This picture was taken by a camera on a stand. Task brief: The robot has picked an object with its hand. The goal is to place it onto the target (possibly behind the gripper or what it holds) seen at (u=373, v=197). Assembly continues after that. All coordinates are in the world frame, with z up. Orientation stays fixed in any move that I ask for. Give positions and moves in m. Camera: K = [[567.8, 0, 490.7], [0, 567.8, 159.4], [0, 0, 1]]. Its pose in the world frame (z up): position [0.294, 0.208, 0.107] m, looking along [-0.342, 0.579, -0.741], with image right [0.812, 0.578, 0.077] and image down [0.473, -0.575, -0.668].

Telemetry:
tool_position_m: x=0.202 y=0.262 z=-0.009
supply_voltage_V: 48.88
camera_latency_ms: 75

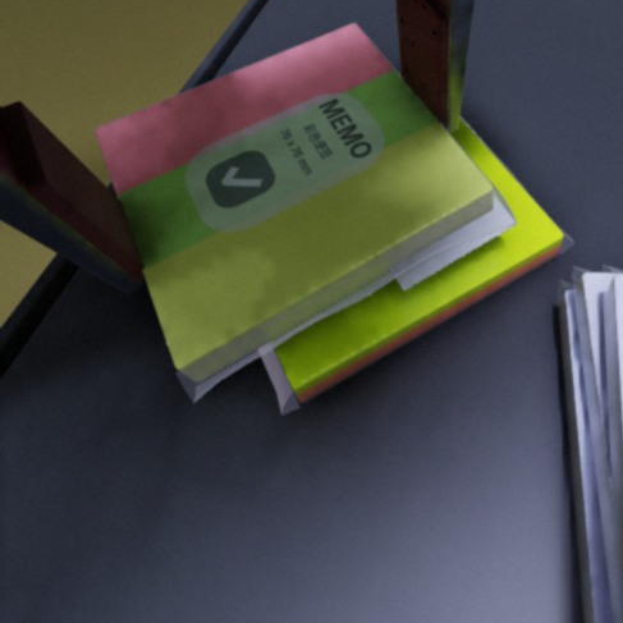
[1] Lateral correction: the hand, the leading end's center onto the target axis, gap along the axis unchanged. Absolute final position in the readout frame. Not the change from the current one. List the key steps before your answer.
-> Now at x=0.202 y=0.262 z=-0.009
Move by x=0.015 y=0.012 z=0.000
x: 0.202 + 0.015 = 0.217
y: 0.262 + 0.012 = 0.274
z: -0.009 + 0.000 = -0.009
Final answer: x=0.217 y=0.274 z=-0.009
